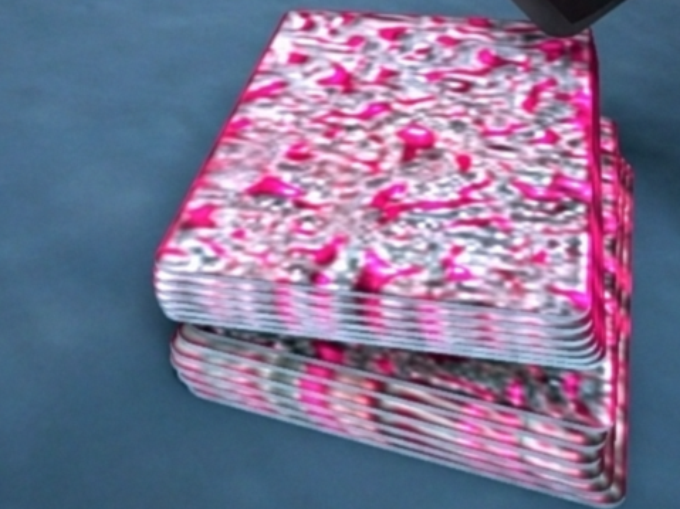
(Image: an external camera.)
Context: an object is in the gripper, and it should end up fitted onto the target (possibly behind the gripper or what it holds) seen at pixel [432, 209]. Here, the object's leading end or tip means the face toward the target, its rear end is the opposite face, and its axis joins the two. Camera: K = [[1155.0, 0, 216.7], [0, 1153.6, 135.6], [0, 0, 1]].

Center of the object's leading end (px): [409, 166]
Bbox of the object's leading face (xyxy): [151, 38, 606, 372]
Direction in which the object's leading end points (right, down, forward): [0.07, 0.86, 0.50]
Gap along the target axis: 7.5 mm
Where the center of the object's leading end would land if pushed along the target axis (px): [402, 205]
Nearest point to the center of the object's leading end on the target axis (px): [439, 171]
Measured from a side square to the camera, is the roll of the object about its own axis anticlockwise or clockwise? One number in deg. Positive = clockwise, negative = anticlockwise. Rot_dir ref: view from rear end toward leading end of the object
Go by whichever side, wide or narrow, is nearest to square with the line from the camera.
6.4
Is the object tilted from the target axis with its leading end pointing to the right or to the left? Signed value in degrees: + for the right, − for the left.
7.4
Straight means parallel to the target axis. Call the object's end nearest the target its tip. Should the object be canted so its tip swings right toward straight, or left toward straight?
Left
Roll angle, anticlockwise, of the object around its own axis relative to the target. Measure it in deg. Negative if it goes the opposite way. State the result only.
2.4
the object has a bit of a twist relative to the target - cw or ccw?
ccw
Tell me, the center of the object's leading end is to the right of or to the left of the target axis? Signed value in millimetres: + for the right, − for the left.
-4.9
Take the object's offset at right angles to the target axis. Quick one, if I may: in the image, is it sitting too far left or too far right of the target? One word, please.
left
